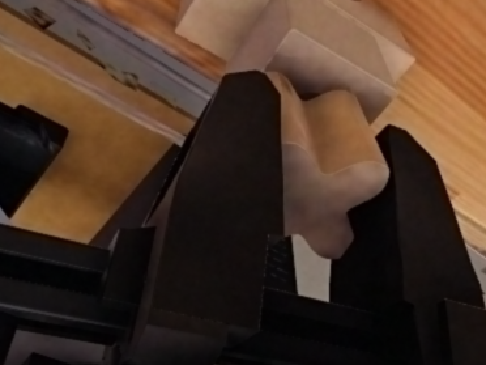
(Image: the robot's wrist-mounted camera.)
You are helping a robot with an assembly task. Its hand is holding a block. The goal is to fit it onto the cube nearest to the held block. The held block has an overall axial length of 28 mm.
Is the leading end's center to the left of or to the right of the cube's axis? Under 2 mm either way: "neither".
left

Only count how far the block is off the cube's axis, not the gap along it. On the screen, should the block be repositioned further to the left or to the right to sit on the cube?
It should be repositioned further to the right.

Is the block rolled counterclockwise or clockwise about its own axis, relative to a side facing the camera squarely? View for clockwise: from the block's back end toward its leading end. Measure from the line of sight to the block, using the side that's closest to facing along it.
clockwise

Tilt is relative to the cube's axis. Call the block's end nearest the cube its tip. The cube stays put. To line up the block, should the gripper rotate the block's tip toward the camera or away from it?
Rotate the tip 3° toward the camera.

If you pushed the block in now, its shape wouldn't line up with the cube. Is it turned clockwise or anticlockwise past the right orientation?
It's turned anticlockwise past it.

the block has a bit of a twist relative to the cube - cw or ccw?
ccw

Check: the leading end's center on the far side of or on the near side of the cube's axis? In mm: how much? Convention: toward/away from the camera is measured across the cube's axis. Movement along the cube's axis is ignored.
far side, 1.2 mm
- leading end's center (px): (292, 127)
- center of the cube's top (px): (310, 110)
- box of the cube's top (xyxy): [220, 27, 401, 178]
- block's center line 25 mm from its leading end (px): (309, 196)
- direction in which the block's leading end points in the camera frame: [-0.14, -0.55, 0.82]
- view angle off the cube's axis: 34 deg
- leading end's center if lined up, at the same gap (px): (312, 119)
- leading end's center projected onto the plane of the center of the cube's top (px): (291, 118)
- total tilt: 4 deg
